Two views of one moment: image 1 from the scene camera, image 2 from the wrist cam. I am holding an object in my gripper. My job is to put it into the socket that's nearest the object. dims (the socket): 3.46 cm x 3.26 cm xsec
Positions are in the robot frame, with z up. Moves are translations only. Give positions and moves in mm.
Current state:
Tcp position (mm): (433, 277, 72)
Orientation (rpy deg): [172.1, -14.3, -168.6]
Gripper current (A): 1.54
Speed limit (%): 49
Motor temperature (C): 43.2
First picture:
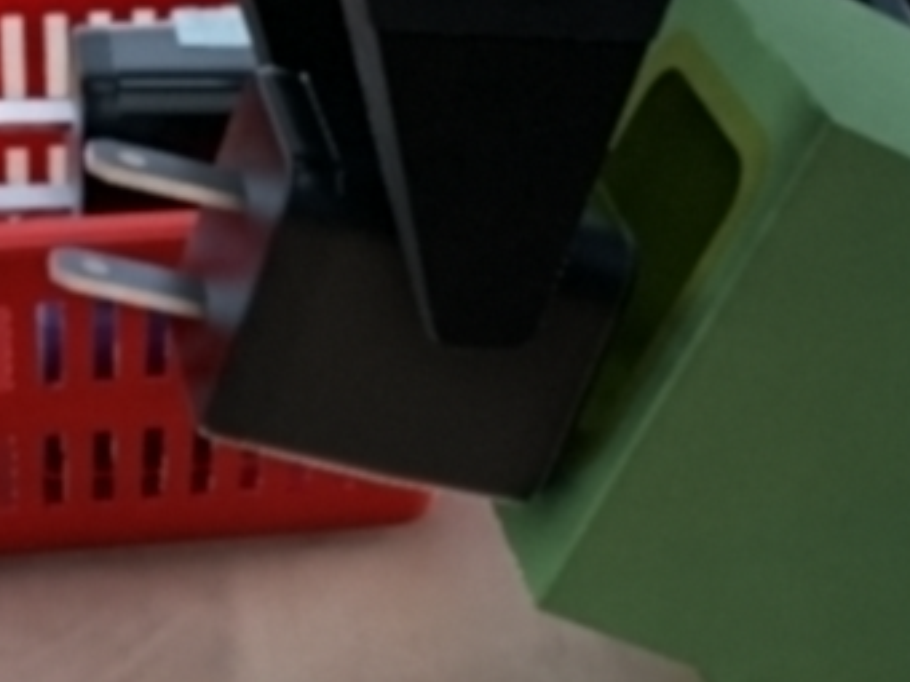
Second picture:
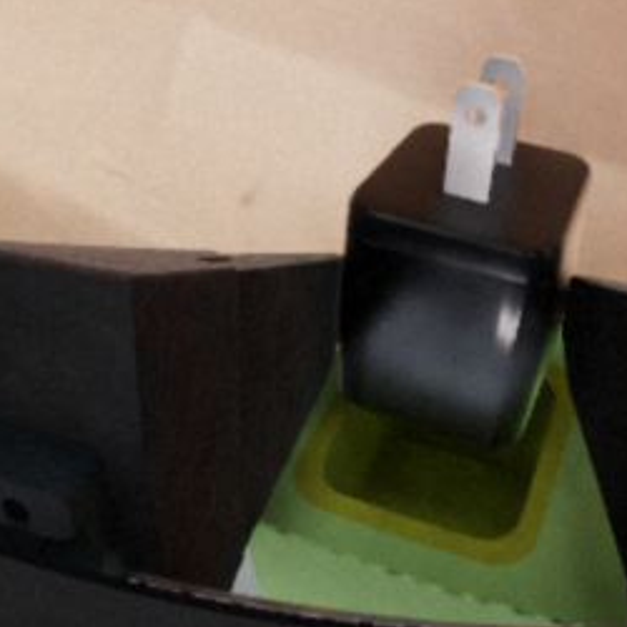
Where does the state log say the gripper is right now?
(433, 277, 72)
